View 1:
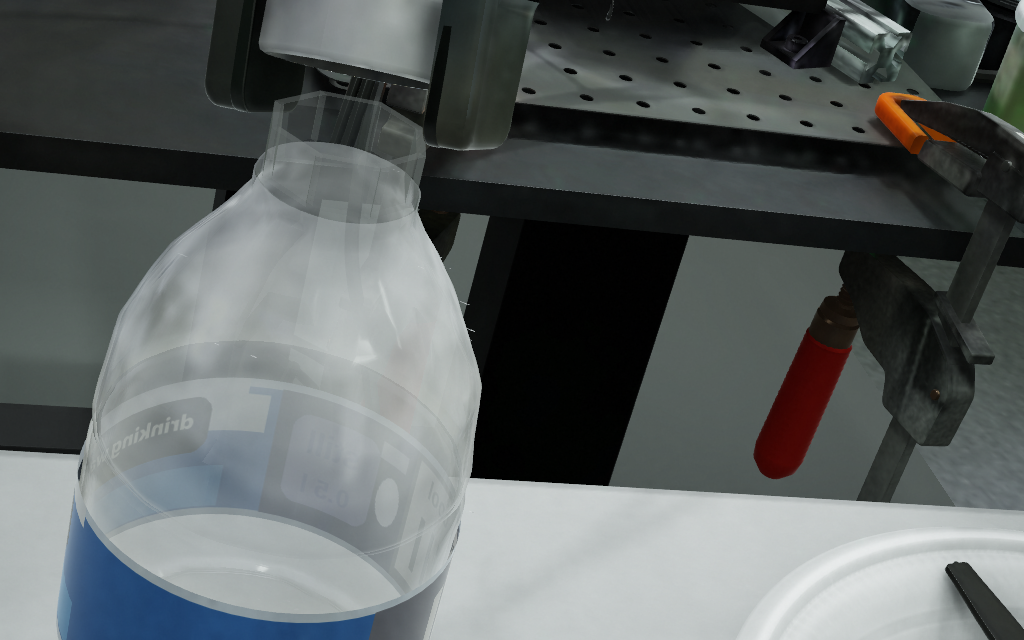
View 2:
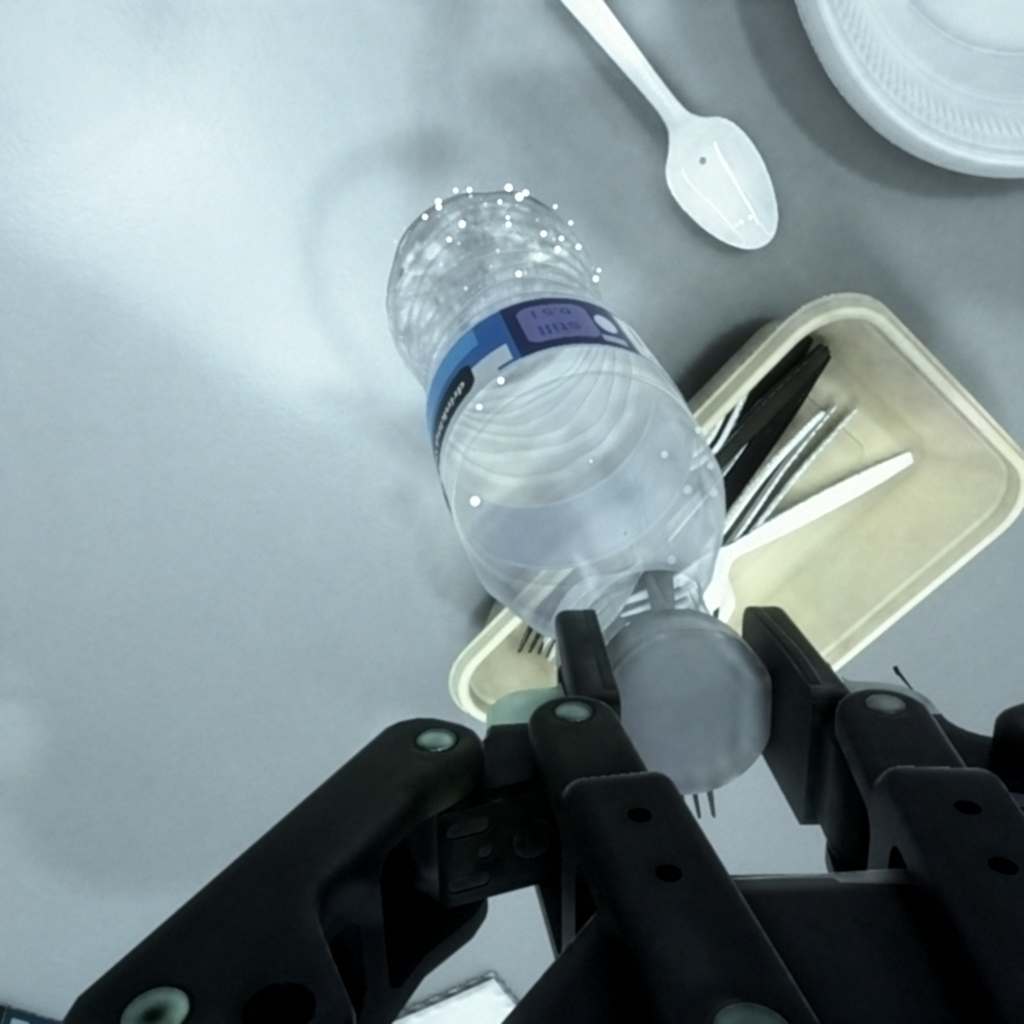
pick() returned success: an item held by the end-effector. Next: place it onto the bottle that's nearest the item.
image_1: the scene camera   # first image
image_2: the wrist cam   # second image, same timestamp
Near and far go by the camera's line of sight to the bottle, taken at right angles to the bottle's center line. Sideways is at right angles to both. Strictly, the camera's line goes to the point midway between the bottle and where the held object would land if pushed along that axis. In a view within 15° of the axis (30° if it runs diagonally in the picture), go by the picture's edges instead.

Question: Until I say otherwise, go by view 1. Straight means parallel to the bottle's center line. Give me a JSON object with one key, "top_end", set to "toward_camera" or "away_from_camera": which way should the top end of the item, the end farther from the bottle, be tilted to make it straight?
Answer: {"top_end": "toward_camera"}

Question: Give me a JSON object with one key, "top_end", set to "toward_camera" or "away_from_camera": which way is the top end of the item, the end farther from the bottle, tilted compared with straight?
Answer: {"top_end": "away_from_camera"}

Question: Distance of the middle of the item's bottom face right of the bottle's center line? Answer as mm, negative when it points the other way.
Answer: -0.4

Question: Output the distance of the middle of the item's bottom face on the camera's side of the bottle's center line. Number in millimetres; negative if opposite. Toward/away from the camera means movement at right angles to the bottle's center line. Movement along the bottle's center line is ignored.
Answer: 0.0
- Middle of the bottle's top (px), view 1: (349, 128)
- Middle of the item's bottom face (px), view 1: (358, 72)
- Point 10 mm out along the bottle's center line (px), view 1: (362, 66)
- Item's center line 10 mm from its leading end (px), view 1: (372, 3)
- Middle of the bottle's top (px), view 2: (659, 652)
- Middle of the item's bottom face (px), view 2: (673, 687)
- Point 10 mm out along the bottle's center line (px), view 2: (678, 691)
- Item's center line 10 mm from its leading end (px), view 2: (685, 709)
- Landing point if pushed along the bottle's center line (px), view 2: (657, 652)
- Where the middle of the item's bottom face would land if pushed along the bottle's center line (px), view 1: (346, 127)
